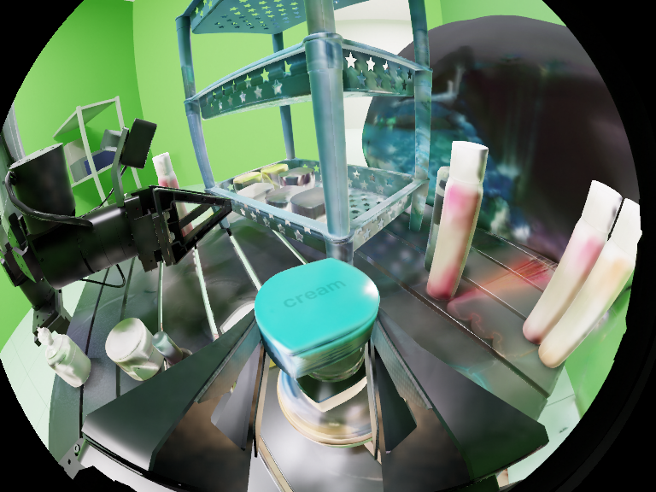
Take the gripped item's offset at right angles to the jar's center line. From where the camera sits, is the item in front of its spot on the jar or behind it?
in front
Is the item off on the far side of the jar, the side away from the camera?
No
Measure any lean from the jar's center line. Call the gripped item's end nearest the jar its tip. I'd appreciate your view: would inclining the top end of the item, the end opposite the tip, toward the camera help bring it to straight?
Yes
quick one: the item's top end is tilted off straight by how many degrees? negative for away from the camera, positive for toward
-7°
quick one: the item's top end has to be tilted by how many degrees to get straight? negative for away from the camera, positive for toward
+7°
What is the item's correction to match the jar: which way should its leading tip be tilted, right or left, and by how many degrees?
Right, 6 degrees
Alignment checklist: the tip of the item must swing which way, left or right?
right
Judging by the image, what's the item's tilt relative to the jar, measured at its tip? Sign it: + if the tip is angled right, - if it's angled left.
-6°
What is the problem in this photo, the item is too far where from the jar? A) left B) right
A
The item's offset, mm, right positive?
-4 mm
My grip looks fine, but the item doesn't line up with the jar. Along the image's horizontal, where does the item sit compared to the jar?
To the left of it.
